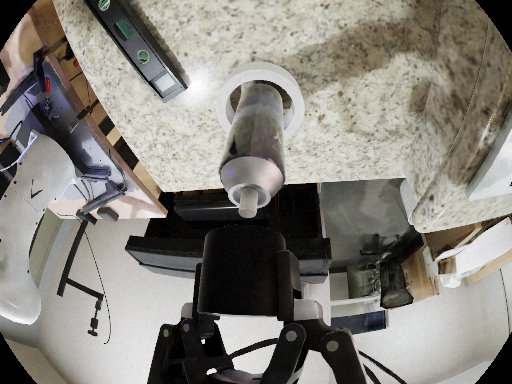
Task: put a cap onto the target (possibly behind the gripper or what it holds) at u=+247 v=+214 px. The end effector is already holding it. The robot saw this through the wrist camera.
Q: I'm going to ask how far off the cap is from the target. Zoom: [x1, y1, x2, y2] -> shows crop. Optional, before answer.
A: [170, 190, 300, 320]
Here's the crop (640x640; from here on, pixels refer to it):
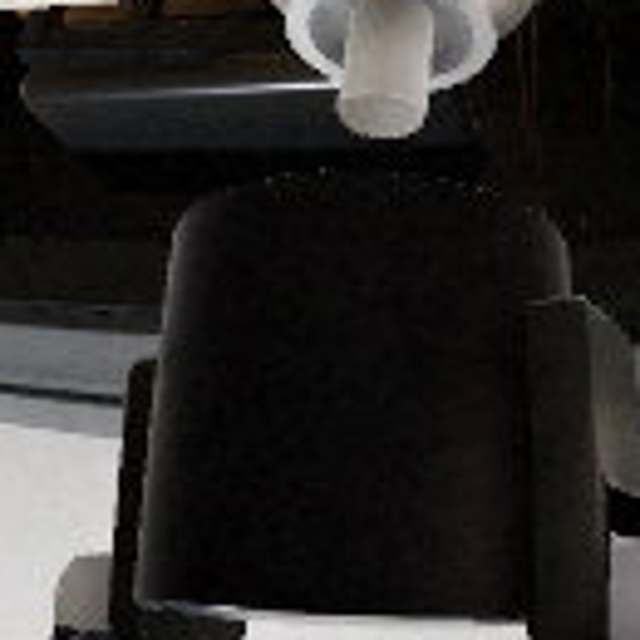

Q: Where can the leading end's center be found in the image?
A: [369, 259]

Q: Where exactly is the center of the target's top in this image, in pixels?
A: [380, 119]

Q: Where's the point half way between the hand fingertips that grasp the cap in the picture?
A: [372, 335]

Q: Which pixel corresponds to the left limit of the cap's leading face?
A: [175, 245]

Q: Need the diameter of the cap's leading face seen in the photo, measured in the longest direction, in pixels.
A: 392 px

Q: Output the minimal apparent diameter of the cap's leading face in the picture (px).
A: 151 px

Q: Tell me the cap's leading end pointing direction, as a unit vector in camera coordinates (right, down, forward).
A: [0.01, -0.80, 0.60]

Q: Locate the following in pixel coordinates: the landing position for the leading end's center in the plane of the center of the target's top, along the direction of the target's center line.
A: [382, 143]

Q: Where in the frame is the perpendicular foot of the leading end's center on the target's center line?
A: [366, 239]

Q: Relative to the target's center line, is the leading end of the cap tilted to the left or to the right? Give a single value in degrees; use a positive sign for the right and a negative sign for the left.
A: -4

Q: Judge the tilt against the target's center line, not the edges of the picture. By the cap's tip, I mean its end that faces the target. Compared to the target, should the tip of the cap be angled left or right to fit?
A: Right.

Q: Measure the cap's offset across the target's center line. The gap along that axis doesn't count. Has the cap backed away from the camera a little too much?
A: Yes

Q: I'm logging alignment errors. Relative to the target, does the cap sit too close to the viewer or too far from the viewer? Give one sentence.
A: It sits too far from the viewer.

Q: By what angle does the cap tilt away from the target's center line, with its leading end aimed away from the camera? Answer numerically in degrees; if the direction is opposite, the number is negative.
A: -1

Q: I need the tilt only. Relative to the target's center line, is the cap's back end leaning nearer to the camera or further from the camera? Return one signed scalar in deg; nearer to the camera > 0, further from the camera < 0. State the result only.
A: -1

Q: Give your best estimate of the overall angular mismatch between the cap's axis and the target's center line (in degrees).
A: 4°
